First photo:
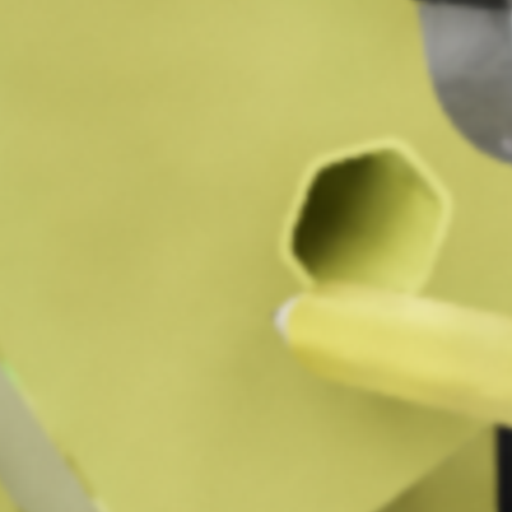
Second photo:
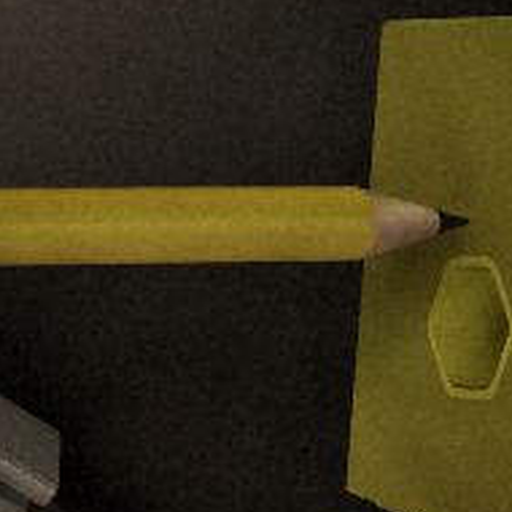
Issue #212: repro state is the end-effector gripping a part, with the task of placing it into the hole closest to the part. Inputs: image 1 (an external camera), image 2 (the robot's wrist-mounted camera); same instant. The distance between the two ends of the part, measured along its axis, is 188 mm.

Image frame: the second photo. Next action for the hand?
Swing the part's tail end 5 deg toward the top of the picture and 10 deg to the far side, pivoting on its leading end. Shift the part 9.6 mm toward the bottom of the picture. Then slide it straight in.
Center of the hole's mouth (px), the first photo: (366, 226)
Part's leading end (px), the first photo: (274, 315)
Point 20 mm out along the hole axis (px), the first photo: (471, 294)
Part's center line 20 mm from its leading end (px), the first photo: (366, 337)
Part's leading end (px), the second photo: (467, 221)
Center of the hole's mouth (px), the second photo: (469, 327)
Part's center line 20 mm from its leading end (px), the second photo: (275, 223)
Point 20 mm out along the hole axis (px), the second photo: (255, 310)
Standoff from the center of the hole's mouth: 0.3 mm
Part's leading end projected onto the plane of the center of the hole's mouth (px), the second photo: (470, 222)
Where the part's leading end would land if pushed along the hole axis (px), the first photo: (273, 314)
